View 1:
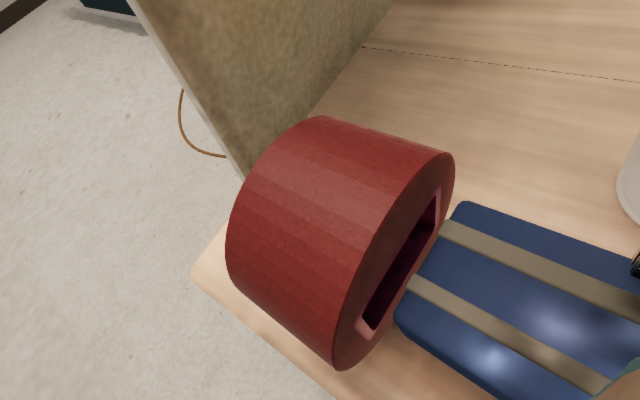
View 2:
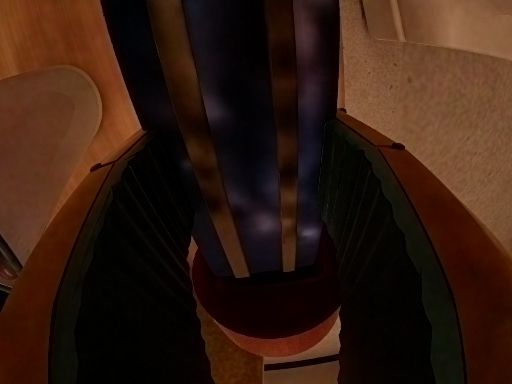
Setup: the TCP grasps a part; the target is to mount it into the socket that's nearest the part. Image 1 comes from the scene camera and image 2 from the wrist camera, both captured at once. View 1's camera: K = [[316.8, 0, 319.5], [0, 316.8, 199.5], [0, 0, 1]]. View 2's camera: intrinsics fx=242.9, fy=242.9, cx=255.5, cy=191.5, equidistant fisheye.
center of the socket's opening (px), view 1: (403, 264)
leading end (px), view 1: (429, 266)
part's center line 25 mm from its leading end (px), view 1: (492, 298)
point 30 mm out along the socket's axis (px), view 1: (475, 303)
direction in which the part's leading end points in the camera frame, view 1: [-0.74, -0.36, 0.57]
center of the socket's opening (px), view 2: (271, 257)
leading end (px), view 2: (262, 250)
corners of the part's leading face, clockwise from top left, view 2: (215, 233), (304, 221), (316, 267), (214, 280)
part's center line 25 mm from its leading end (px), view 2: (258, 223)
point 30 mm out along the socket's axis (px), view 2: (266, 224)
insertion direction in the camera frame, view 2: [0.13, 0.75, 0.65]
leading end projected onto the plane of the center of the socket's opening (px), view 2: (264, 259)
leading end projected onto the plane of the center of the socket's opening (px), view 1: (408, 255)
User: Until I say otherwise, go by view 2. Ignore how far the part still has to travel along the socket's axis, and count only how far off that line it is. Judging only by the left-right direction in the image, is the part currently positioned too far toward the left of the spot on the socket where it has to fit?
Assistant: Yes
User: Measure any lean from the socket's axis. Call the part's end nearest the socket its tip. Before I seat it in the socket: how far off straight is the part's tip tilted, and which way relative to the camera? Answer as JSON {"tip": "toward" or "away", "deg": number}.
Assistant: {"tip": "away", "deg": 4}
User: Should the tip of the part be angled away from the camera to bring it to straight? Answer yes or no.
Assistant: no
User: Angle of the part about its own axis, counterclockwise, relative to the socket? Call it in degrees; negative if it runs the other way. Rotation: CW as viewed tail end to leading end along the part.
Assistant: 1
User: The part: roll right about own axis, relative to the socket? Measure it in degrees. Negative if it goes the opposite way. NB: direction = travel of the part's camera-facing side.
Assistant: 1
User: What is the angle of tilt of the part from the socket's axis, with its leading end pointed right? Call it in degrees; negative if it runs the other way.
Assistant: -1
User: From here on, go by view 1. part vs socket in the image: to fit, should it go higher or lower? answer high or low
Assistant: low
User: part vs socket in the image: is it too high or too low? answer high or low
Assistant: high
